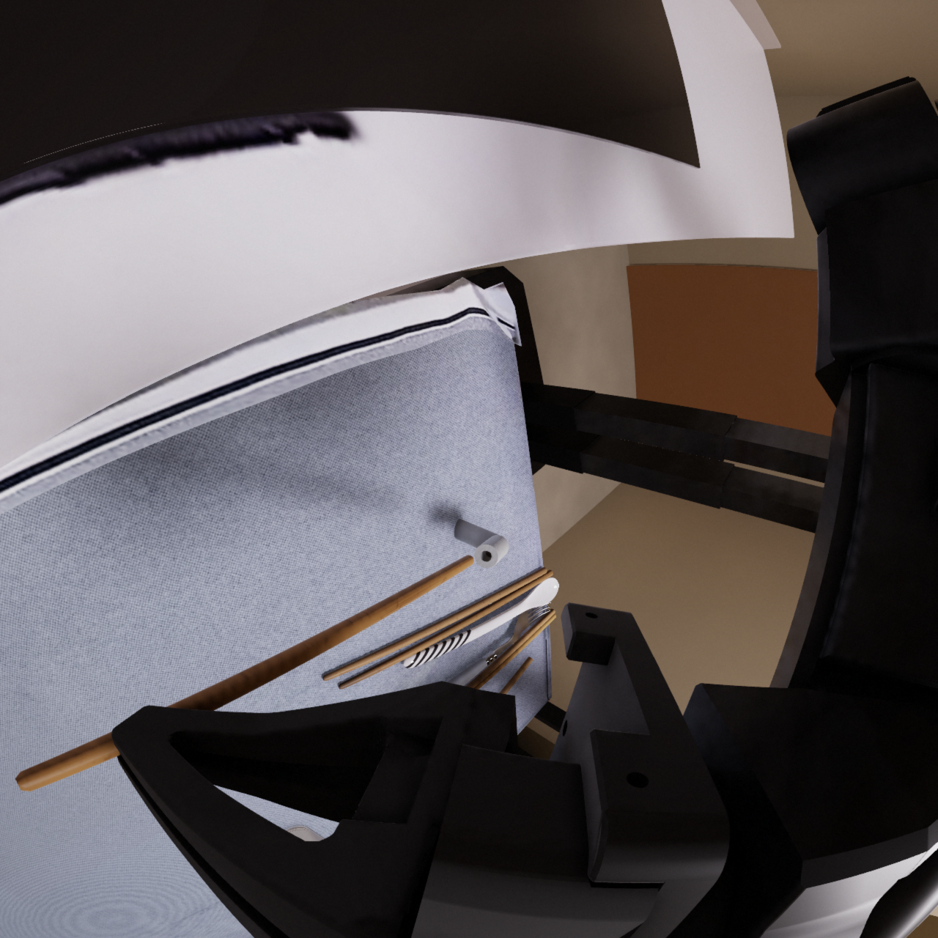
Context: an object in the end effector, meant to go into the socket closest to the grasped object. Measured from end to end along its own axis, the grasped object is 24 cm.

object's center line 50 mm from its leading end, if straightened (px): [437, 584]
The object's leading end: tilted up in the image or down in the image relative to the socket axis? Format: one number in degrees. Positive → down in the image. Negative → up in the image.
+1
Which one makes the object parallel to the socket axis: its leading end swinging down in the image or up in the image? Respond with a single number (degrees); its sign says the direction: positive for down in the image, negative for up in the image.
-1
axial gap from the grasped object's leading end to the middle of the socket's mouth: 29 mm
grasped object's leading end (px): [469, 560]
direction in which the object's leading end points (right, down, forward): [0.38, -0.04, 0.92]
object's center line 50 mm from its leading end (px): [430, 582]
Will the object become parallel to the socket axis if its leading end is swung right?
no
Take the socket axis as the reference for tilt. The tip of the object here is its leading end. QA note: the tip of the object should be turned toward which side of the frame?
Left
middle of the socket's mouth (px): [486, 556]
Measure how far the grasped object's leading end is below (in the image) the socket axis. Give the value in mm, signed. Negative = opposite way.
-4
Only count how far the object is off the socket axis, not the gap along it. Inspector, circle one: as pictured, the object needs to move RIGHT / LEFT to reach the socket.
Right
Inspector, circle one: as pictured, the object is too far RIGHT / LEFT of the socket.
Left
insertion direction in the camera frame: [0.30, -0.05, 0.95]
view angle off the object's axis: 26°
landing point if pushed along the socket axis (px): [482, 549]
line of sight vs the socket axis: 21°
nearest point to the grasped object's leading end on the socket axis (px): [472, 567]
